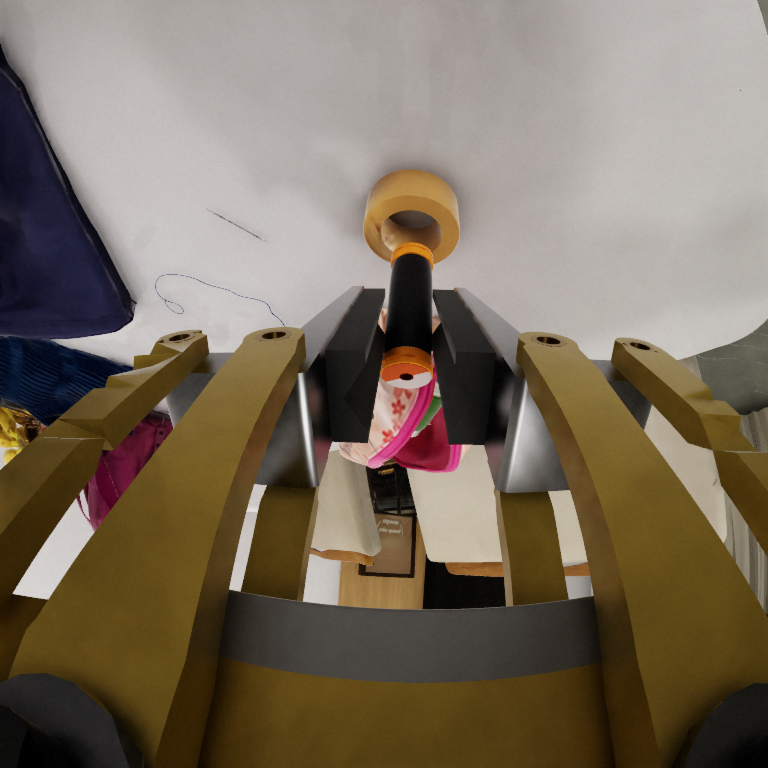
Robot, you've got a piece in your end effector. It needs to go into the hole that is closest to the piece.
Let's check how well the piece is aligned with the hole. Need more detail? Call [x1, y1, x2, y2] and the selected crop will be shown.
[320, 180, 590, 450]
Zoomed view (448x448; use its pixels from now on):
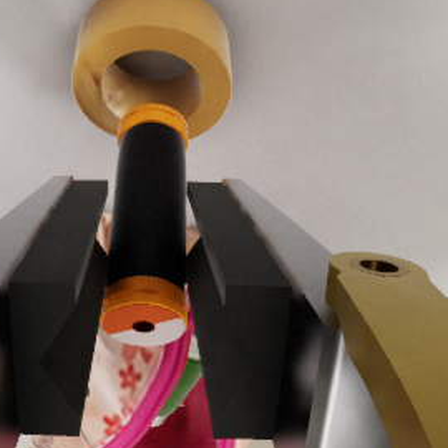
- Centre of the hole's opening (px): (152, 90)
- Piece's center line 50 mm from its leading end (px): (145, 291)
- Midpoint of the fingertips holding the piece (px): (147, 227)
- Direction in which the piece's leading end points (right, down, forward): [0.08, -0.88, 0.48]
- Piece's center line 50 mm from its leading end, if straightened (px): (146, 299)
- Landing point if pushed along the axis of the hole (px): (154, 91)
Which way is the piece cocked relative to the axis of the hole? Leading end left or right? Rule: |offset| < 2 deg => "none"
none
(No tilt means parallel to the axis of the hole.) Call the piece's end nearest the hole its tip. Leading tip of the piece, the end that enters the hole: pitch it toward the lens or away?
Toward the lens
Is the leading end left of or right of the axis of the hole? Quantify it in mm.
Right, 0.6 mm
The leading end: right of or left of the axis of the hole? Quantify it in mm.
Right, 0.6 mm
